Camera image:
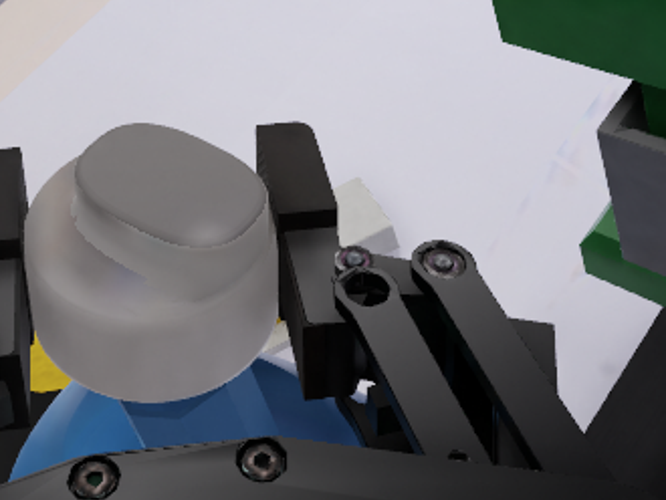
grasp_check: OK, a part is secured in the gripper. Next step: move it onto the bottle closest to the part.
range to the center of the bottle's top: 17.6 cm
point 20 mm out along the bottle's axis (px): (122, 256)
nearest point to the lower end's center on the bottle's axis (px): (159, 334)
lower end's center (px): (154, 296)
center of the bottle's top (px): (171, 358)

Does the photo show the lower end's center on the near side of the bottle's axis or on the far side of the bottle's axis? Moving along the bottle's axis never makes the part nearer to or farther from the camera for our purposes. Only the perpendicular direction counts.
far side

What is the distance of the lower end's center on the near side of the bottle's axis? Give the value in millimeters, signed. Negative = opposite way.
-6
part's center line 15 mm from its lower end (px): (148, 214)
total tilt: 15.3 degrees
